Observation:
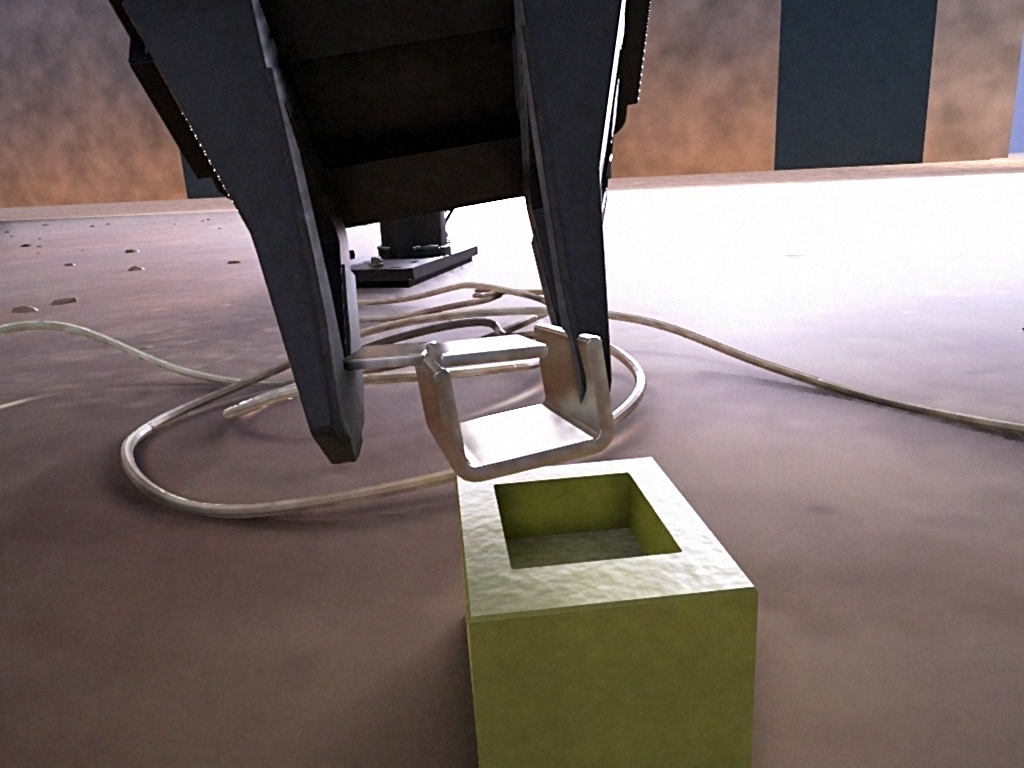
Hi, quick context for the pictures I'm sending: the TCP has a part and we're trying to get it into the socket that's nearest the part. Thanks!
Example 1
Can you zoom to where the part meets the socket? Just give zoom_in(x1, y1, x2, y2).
zoom_in(340, 210, 850, 720)
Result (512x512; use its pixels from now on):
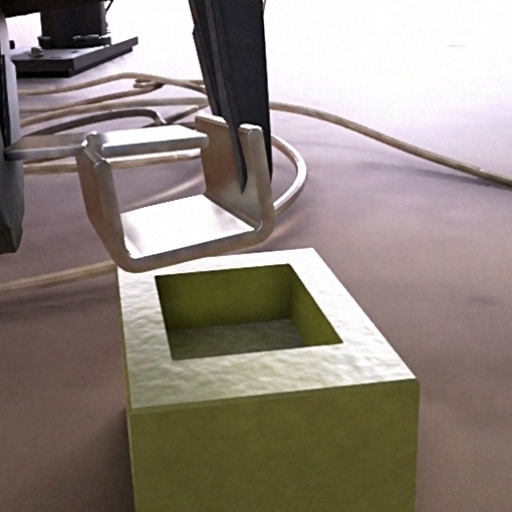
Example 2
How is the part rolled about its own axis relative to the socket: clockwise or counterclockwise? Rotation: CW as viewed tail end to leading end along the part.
counterclockwise
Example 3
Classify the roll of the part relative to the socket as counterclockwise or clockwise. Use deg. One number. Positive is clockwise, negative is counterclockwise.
-8
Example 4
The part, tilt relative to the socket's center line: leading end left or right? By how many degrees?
right, 7°
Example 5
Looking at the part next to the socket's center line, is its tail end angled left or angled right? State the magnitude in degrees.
left, 7°
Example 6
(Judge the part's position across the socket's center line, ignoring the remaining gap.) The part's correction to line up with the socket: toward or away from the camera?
Toward
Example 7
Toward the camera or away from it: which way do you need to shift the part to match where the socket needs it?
Toward
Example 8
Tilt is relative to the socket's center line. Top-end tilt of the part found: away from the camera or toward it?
The top end is tilted 5° away from the camera.
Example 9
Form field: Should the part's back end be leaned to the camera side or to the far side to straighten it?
The back end should be leaned 5° to the camera side.
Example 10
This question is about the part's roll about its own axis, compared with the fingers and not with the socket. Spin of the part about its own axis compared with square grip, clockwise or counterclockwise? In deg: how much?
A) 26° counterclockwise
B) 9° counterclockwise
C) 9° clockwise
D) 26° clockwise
B
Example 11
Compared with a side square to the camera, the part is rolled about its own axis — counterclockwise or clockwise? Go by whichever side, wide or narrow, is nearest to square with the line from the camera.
counterclockwise
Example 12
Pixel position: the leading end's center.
[175, 236]
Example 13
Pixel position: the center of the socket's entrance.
[238, 305]
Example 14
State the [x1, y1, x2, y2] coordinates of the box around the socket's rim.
[153, 263, 344, 361]
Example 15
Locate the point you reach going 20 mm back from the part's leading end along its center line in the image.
[154, 121]
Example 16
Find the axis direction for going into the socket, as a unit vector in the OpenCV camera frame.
[0.05, 0.96, 0.27]
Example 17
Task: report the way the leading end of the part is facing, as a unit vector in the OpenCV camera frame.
[0.18, 0.97, 0.18]
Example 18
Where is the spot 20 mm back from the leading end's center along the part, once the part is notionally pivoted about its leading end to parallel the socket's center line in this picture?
[169, 121]
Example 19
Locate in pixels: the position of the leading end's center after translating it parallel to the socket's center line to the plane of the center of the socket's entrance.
[179, 306]
